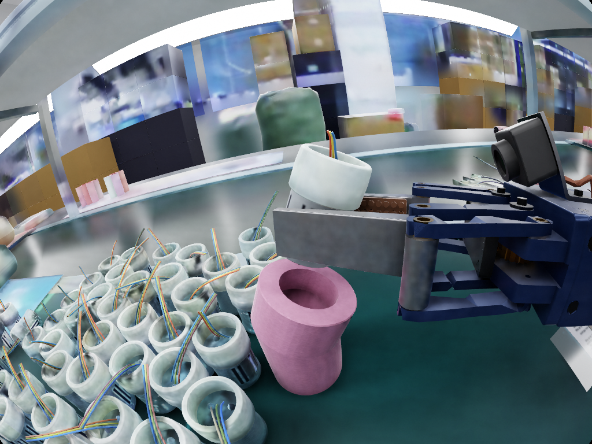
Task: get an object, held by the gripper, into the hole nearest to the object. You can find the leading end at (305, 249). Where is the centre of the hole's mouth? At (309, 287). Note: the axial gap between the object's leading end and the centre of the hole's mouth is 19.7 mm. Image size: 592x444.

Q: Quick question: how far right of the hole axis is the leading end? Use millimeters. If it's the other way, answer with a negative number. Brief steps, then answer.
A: Leading end at (305, 249), hole at (309, 287)
Gap along the axis ≈ 19.7 mm
Pushed straight in, it lands at (296, 277)
Its miss has a component of 15.6 px left
Scale that way ≈ 1.77 px/mm
Offset = 15.6 / 1.77 = 8.8 mm
=> -8.8
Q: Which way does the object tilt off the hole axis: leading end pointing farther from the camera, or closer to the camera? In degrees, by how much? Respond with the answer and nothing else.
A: Farther, 1°
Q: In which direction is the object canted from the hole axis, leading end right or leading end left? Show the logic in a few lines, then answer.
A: Leading end at (305, 249)
50 mm back along its center line: (335, 159)
If it were straight, that would be at (333, 158)
The difference has a component of 3.0 px right
At about 2.15 px/mm, that's 3.0 / 2.15 = 1.4 mm
Its tail end leans asin(1.4 / 50) = 2° that way, so its leading end points left
=> Left
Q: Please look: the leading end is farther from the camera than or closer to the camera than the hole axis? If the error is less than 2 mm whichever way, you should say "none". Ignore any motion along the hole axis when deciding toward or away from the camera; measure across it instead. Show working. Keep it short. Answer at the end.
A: Leading end at (305, 249), hole at (309, 287)
Gap along the axis ≈ 19.7 mm
Pushed straight in, it lands at (296, 277)
Its miss has a component of 4.9 px farther from the camera
Scale that way ≈ 1.04 px/mm
Offset = 4.9 / 1.04 = 4.7 mm
=> Farther
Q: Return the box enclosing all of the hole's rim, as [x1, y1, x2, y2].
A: [279, 268, 338, 309]
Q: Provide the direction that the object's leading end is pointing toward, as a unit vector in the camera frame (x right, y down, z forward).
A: [-0.27, 0.87, 0.42]
